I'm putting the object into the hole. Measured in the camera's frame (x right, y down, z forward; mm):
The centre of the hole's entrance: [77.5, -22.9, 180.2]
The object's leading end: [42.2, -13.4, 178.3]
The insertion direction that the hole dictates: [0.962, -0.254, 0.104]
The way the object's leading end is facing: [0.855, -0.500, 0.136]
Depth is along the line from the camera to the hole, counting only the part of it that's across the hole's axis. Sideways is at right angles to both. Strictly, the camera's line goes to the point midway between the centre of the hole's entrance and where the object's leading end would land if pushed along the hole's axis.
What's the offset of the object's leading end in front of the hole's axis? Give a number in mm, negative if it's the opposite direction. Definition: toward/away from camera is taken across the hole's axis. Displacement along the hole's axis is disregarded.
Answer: -1.9

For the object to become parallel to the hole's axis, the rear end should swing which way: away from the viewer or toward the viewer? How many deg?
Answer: away, 2°

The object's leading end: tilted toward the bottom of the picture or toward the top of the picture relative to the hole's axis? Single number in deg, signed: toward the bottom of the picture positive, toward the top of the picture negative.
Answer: -15
